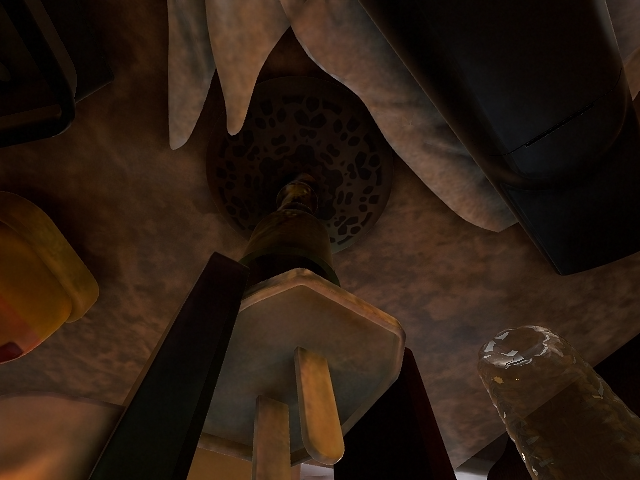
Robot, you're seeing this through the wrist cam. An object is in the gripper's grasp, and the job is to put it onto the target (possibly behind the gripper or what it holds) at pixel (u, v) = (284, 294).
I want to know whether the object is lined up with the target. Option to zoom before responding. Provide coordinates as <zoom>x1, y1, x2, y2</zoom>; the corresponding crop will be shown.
<zoom>110, 100, 490, 480</zoom>
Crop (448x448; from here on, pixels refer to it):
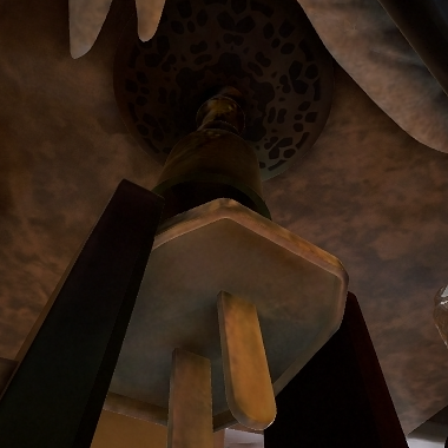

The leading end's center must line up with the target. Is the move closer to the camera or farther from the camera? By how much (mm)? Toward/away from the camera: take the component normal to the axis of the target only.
2.1 mm farther

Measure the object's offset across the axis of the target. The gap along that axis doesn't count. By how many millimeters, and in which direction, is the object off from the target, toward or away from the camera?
2.1 mm toward the camera

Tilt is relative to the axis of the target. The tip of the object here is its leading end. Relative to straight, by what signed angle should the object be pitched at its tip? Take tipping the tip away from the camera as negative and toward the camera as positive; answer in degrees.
+10°

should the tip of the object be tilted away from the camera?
no

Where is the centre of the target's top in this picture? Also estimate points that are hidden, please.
(205, 229)

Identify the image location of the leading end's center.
(212, 322)

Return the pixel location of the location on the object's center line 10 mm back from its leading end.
(216, 382)

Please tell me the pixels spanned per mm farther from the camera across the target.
3.5

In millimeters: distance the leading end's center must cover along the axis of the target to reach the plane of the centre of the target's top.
23.7 mm

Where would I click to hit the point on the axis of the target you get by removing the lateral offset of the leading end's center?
(191, 328)

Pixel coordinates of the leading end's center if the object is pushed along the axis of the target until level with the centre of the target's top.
(221, 223)
